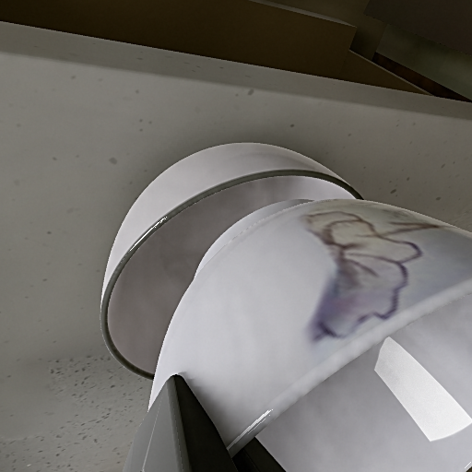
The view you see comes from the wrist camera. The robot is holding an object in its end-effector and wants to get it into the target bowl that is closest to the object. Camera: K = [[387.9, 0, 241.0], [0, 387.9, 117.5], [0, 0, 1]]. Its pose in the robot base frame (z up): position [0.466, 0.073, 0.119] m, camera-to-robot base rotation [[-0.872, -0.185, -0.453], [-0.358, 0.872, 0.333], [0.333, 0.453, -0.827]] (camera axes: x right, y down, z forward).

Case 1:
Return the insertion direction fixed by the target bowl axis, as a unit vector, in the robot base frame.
[0.00, 0.00, -1.00]

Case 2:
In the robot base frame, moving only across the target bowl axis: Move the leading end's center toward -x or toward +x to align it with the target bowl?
-x

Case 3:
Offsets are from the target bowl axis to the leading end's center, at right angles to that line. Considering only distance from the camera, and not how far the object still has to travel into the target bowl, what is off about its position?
It is too close to the camera

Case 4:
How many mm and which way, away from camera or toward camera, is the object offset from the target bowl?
18.8 mm toward the camera.

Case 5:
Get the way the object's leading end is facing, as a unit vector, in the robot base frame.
[0.04, 0.03, -1.00]

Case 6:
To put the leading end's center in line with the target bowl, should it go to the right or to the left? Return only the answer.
left
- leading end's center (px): [272, 266]
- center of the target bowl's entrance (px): [253, 291]
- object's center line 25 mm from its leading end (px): [310, 331]
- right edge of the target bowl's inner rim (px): [371, 227]
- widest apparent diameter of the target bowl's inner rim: 285 px
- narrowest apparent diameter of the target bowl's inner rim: 173 px
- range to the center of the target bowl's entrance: 16.3 cm
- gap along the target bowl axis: 8.0 mm
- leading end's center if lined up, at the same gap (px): [261, 309]
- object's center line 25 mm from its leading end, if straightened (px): [306, 333]
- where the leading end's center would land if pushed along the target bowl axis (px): [263, 249]
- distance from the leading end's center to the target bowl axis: 21.3 mm
